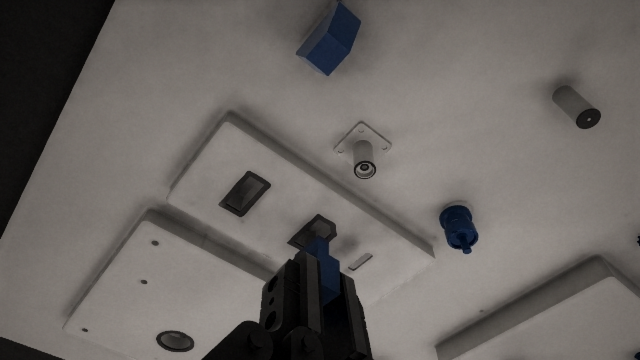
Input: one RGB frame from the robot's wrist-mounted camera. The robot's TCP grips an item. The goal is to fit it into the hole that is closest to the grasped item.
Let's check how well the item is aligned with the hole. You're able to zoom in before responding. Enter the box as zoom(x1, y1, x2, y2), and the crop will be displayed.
zoom(260, 200, 360, 300)
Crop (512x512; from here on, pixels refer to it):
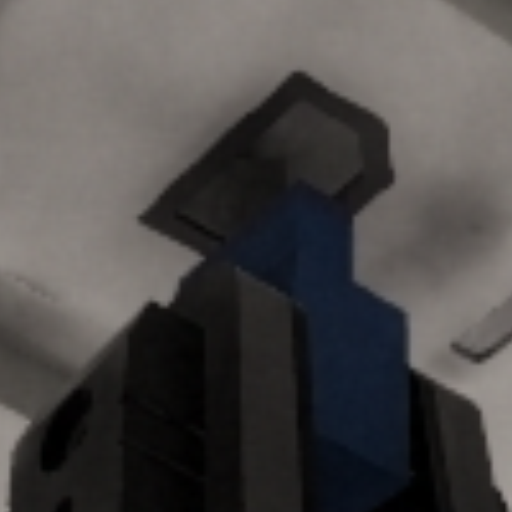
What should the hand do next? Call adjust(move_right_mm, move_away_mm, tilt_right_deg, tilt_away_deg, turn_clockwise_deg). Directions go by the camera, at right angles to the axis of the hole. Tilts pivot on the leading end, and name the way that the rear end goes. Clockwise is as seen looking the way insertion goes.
adjust(0.2, 0.2, 0, -2, 0)
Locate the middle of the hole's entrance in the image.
(278, 186)
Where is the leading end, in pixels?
(272, 251)
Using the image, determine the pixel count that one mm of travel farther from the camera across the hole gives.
8.2
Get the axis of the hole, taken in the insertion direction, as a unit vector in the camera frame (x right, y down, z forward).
[0.02, -0.59, 0.81]
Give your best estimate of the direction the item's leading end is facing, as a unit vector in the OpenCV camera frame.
[0.02, -0.62, 0.79]
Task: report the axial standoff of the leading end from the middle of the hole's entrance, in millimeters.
8.1
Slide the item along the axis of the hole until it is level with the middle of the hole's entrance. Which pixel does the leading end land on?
(275, 184)
